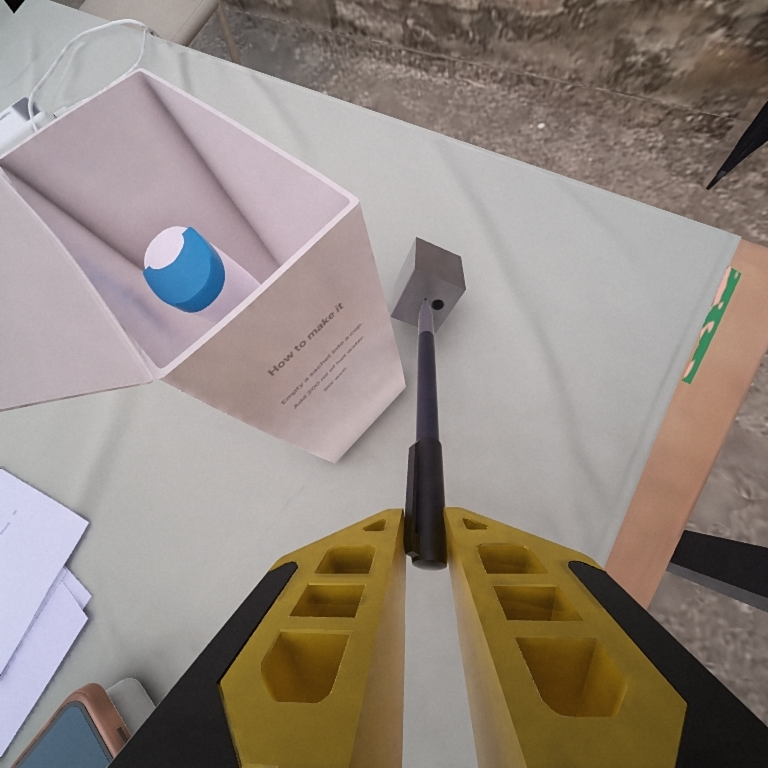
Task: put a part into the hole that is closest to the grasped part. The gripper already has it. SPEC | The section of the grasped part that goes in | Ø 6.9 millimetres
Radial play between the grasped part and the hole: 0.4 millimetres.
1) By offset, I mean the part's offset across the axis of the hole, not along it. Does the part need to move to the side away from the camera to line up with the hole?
Yes
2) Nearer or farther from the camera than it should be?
nearer
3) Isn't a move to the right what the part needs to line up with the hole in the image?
Yes
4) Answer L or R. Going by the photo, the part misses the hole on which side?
L
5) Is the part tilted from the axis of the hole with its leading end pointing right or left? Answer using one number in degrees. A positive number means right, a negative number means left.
0
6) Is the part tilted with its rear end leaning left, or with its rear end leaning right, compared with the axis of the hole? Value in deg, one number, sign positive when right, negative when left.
0
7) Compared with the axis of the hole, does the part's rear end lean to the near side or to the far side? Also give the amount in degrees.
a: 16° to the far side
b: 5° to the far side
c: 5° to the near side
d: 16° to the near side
c
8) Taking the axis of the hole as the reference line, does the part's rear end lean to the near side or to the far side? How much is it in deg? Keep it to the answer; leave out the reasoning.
5° to the near side
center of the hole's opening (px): (437, 304)
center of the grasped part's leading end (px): (425, 298)
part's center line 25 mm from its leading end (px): (425, 320)
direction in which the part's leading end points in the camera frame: [0.09, -0.70, 0.71]
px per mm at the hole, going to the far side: 1.3
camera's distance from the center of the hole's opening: 20.1 cm
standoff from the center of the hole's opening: 1.2 mm
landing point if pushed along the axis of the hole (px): (425, 297)
